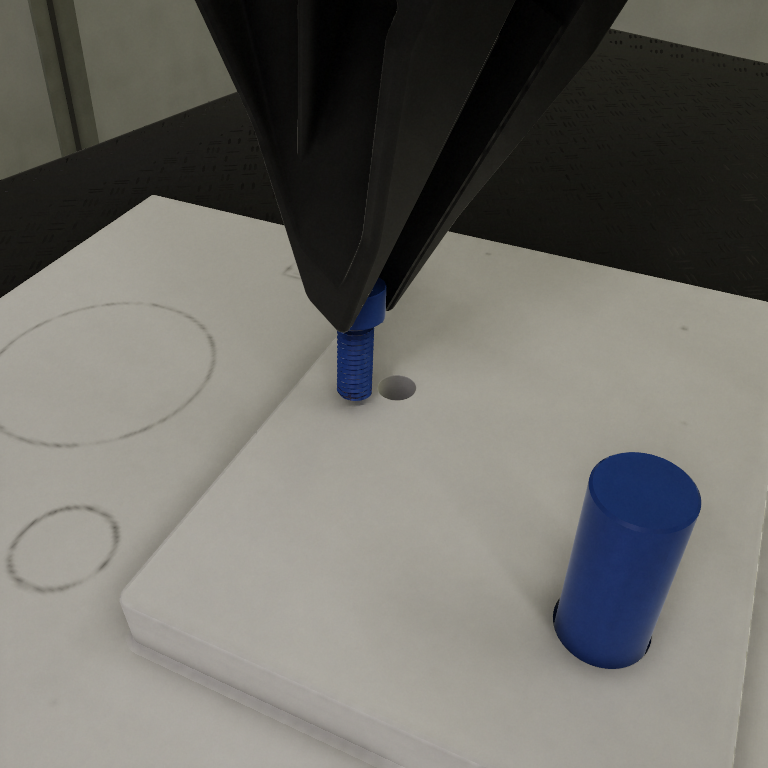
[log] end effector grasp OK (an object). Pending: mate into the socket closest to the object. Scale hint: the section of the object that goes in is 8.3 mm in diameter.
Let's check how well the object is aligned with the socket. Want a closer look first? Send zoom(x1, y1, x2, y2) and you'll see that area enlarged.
zoom(240, 270, 460, 490)
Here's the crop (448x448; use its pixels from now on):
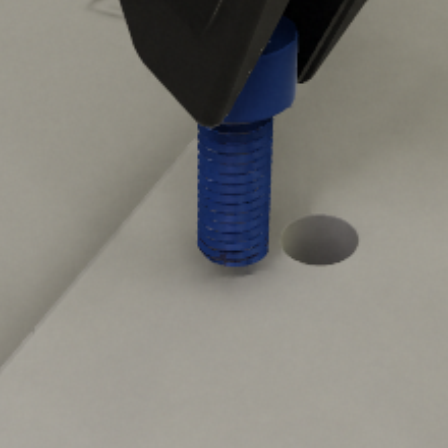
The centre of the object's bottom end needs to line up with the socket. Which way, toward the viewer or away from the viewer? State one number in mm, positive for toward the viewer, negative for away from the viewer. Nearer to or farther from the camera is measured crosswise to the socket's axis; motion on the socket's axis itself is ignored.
-3.5
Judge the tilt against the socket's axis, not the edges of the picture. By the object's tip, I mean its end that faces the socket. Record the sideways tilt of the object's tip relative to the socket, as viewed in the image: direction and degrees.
Left, 2°
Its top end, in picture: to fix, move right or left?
left
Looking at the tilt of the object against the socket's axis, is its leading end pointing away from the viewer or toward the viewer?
Toward
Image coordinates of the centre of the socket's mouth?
[319, 238]
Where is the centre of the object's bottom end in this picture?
[232, 246]
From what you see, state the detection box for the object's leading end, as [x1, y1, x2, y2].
[197, 226, 268, 267]
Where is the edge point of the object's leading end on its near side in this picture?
[232, 268]
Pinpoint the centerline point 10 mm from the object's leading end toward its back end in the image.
[233, 173]
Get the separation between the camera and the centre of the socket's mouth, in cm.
18.8 cm
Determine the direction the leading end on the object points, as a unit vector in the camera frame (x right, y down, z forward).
[-0.03, 0.82, 0.57]
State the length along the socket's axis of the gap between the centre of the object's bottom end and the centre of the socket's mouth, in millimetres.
2.1 mm
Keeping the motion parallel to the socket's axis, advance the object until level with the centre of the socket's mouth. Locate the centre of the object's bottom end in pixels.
[233, 260]
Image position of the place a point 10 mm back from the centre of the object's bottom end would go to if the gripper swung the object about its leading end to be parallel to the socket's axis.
[230, 178]
